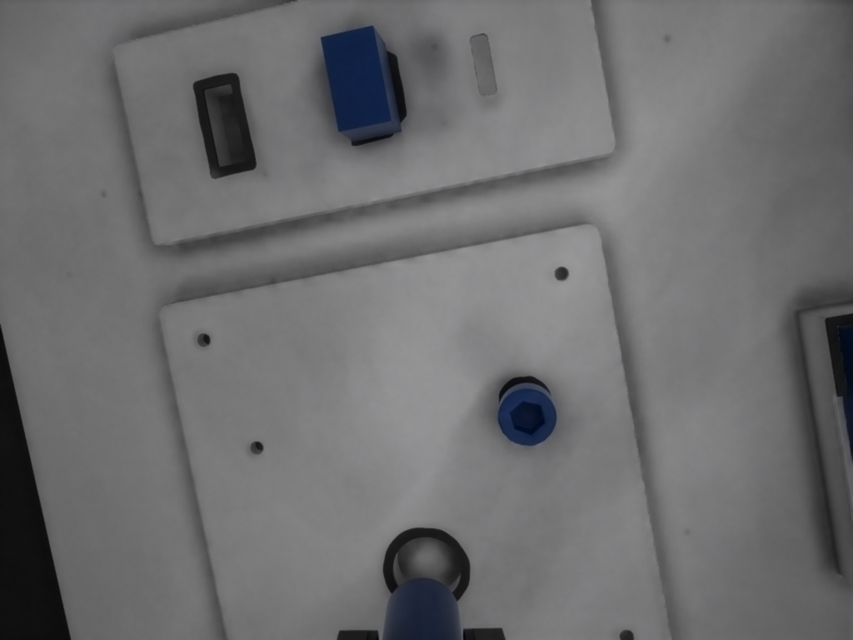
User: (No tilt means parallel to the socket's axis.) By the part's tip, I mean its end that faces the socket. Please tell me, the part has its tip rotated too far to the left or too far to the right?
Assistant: Too far to the left.
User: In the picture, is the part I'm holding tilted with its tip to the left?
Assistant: Yes
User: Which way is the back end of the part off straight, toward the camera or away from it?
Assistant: Toward the camera, by 6°.
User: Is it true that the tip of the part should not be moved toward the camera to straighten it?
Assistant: No
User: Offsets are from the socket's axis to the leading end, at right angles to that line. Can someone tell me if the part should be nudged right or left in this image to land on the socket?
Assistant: It should be nudged left.
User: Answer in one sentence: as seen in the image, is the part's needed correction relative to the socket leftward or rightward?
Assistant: Its needed correction is leftward.
